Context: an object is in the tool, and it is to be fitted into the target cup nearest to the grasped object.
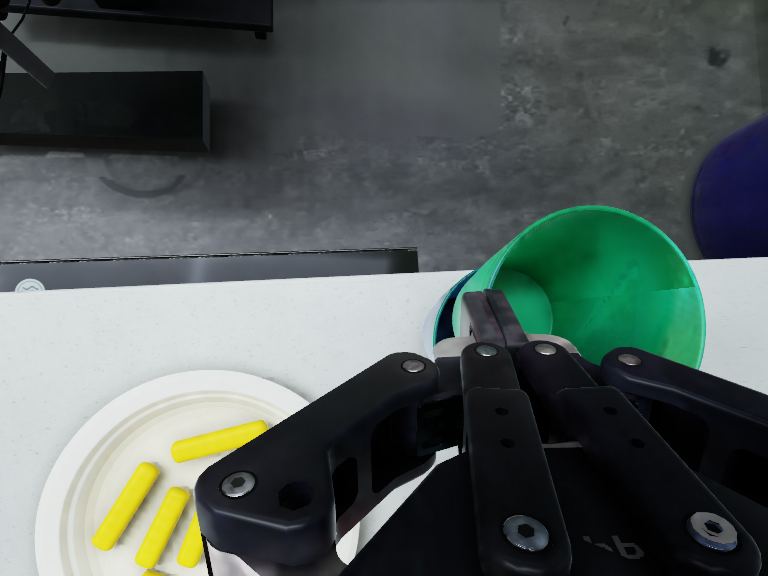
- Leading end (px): [503, 319]
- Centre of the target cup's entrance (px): [511, 341]
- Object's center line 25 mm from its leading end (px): [524, 320]
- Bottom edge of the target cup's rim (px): [505, 419]
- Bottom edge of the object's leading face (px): [498, 373]
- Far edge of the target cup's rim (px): [583, 348]
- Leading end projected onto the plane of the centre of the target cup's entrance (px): [501, 319]
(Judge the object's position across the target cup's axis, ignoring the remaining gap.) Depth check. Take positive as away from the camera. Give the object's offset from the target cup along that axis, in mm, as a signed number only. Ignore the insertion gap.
-6.2
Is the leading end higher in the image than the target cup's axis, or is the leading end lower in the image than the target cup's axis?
Higher
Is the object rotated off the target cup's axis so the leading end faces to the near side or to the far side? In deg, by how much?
0°
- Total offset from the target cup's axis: 11.9 mm
